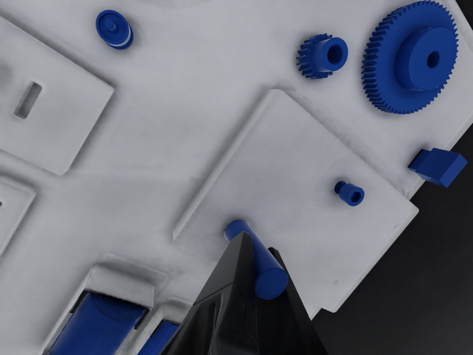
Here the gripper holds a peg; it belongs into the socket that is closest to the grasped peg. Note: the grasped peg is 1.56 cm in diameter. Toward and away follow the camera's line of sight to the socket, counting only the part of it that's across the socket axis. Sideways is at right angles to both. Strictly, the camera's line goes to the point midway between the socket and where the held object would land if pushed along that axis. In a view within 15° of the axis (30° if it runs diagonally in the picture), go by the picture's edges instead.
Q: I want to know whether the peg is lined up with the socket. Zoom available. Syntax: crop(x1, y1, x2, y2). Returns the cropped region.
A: crop(190, 180, 320, 310)
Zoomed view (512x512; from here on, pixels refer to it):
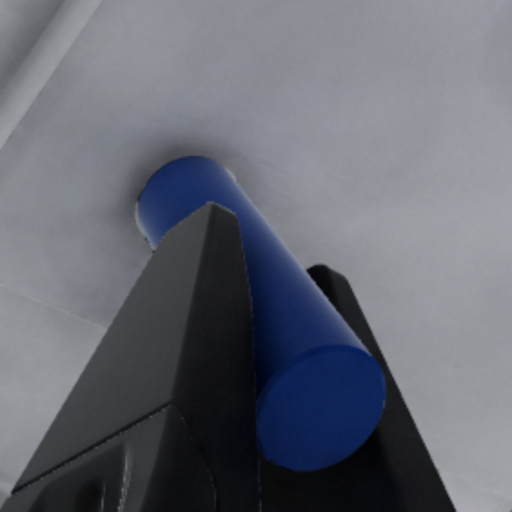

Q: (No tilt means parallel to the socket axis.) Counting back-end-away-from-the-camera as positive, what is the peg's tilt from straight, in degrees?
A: -2.9 degrees

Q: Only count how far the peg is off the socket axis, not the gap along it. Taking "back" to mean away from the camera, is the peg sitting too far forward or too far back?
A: too far forward

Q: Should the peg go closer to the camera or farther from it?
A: Farther

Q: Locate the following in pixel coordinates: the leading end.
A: [186, 202]

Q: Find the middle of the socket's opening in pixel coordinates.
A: [188, 206]

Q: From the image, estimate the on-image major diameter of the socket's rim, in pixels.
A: 108

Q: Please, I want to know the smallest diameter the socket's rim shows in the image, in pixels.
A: 89

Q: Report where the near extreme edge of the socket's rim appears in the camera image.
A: [167, 165]

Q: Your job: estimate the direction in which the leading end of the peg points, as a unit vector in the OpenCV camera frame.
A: [-0.29, -0.26, 0.92]

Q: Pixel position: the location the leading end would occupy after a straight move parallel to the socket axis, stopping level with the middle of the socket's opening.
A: [181, 191]

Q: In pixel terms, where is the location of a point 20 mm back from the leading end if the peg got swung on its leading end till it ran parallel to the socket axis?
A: [226, 280]

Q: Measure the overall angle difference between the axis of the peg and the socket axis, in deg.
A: 4.4
